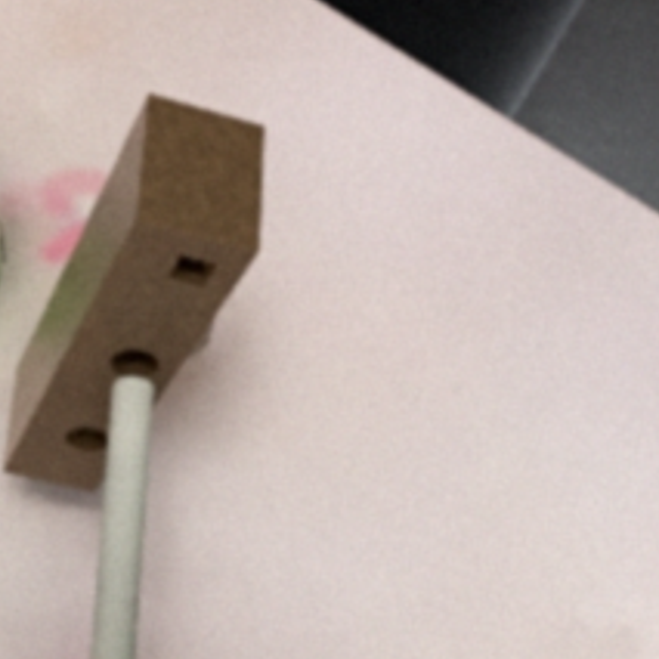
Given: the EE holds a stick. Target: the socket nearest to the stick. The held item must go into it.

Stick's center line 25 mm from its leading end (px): (124, 503)
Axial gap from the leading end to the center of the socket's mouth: 7 mm

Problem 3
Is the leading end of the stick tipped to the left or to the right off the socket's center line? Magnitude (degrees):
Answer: 1 deg left
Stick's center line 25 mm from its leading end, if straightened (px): (123, 498)
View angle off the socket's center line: 56 deg
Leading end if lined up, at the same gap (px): (131, 393)

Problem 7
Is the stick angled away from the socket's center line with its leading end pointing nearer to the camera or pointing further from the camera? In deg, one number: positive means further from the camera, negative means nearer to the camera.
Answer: -5

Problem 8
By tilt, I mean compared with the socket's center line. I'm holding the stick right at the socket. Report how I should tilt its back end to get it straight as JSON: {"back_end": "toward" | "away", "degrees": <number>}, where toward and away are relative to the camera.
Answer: {"back_end": "toward", "degrees": 5}
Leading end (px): (133, 385)
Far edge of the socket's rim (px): (133, 377)

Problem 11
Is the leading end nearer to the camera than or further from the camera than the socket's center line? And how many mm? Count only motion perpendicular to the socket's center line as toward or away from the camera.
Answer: 3 mm nearer

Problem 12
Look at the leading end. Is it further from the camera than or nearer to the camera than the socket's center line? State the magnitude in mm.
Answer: 3 mm nearer
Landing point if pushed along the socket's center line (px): (136, 356)
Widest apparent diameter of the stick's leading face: 41 px
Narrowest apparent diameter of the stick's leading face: 20 px
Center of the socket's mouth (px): (134, 364)
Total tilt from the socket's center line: 5 deg
